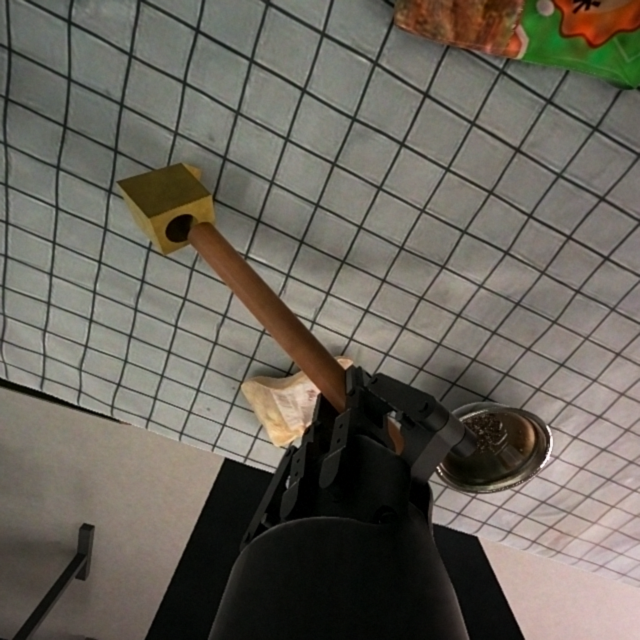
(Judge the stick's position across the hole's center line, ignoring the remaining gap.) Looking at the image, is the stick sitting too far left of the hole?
No

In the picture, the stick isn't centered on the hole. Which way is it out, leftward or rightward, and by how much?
Rightward, 9 mm

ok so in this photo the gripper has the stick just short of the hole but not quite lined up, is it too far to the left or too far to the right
too far to the right

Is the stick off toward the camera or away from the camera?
away from the camera

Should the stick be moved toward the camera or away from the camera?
toward the camera

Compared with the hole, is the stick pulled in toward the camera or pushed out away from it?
Pushed out
